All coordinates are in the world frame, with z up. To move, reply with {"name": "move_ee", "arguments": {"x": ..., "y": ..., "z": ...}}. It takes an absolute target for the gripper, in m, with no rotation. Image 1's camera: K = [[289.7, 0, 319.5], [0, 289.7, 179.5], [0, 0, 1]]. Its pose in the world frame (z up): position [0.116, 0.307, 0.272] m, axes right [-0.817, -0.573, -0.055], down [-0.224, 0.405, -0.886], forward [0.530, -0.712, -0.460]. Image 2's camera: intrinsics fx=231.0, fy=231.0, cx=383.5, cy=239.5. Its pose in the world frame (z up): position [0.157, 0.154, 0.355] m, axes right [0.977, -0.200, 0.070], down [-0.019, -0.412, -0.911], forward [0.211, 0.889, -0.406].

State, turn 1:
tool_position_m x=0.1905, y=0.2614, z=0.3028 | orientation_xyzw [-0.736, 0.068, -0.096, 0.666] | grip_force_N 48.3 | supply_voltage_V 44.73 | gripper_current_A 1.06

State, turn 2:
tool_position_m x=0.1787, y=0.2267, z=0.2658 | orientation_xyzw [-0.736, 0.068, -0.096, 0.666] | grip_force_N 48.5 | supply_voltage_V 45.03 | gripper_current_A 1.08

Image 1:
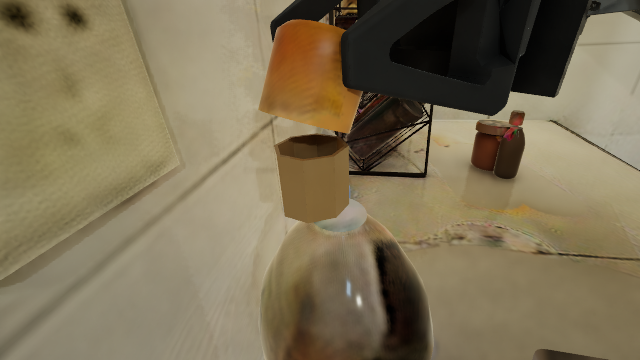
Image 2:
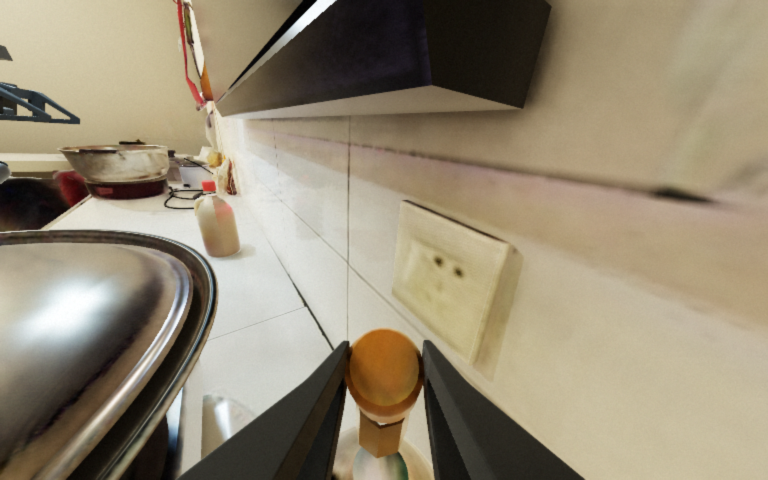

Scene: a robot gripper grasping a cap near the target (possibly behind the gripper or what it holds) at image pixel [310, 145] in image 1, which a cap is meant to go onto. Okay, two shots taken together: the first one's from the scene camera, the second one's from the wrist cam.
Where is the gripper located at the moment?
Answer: x=0.1787, y=0.2267, z=0.2658
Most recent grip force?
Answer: 48.5 N
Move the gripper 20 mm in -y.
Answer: {"name": "move_ee", "arguments": {"x": 0.1787, "y": 0.2067, "z": 0.2658}}
